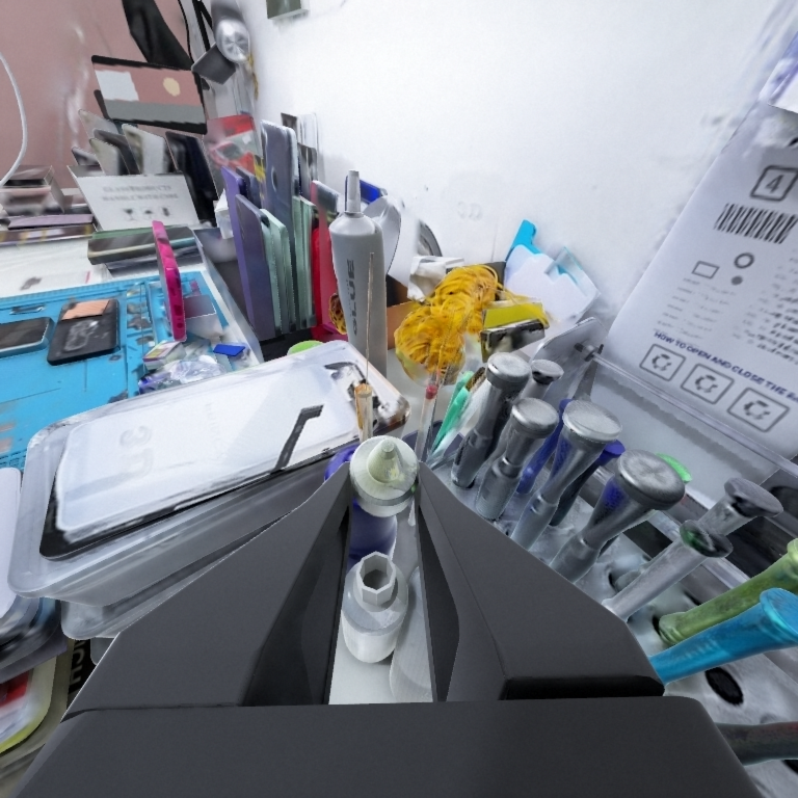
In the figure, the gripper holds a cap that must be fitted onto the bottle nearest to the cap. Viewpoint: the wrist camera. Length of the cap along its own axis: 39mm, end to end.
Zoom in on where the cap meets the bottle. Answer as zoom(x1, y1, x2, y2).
zoom(190, 360, 520, 690)
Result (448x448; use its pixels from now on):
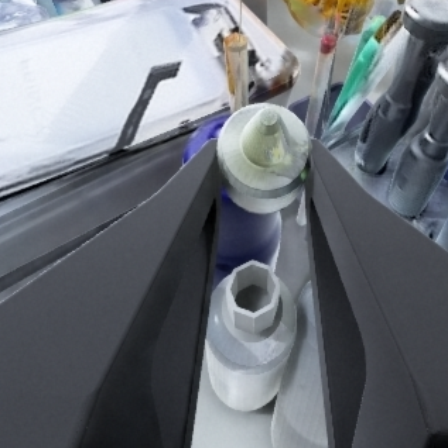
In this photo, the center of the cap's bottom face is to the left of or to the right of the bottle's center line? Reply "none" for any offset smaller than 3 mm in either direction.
none
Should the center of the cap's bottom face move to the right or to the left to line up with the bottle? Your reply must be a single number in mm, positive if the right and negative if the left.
-2.1
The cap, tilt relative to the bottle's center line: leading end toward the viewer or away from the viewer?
away
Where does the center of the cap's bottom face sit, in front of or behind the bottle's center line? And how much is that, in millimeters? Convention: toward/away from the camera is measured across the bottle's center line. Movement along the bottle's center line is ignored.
behind, 10.3 mm
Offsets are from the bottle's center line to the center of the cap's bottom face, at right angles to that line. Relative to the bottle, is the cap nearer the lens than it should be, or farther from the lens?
Farther
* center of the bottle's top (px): [252, 287]
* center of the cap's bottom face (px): [261, 171]
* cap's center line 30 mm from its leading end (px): [264, 131]
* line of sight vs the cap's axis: 16°
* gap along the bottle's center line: 54.5 mm
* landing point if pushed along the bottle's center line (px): [259, 256]
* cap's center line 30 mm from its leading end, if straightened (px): [264, 97]
